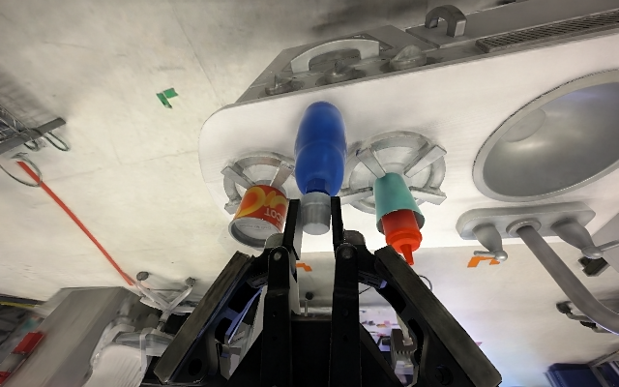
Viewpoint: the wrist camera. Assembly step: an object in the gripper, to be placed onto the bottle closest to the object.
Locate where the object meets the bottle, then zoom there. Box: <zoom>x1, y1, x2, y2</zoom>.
<zoom>260, 160, 360, 260</zoom>
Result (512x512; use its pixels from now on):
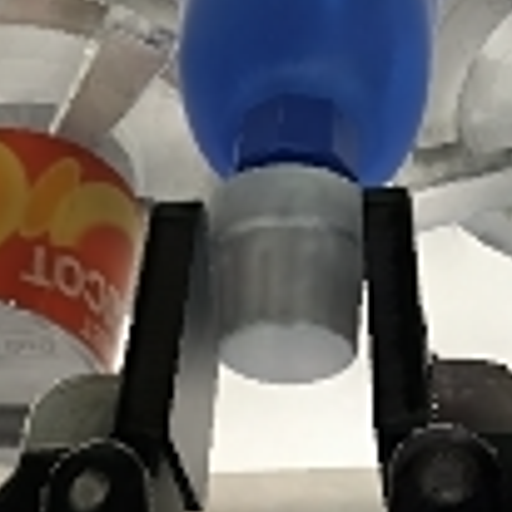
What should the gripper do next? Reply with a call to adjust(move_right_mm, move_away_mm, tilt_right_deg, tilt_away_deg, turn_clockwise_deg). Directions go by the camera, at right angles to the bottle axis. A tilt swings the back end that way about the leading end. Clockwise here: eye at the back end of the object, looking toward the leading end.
adjust(0.2, -0.1, -3, -10, 0)
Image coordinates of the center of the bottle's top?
(292, 189)
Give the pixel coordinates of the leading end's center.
(289, 212)
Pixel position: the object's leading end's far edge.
(285, 256)
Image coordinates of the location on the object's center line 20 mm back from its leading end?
(286, 333)
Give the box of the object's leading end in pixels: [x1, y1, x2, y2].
[205, 162, 374, 256]
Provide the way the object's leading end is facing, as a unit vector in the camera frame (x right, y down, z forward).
[0.04, -0.80, 0.59]
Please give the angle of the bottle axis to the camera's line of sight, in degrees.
44.0°
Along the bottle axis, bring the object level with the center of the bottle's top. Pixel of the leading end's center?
(291, 189)
